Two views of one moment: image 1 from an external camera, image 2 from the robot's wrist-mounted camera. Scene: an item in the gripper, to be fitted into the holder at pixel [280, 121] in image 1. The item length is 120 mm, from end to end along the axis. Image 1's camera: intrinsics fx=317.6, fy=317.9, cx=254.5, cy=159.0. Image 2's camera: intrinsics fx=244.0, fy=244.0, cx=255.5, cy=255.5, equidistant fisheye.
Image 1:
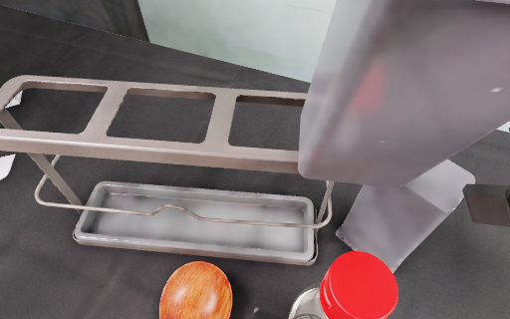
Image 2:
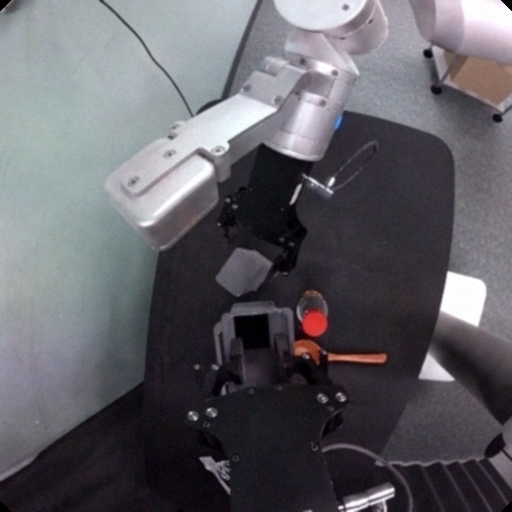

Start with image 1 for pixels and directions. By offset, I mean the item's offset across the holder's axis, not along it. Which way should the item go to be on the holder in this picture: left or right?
left
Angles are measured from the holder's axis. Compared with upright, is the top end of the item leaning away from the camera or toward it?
toward
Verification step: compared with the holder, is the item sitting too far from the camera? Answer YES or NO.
NO
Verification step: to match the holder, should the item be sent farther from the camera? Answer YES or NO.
YES
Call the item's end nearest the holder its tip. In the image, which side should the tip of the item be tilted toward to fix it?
Right
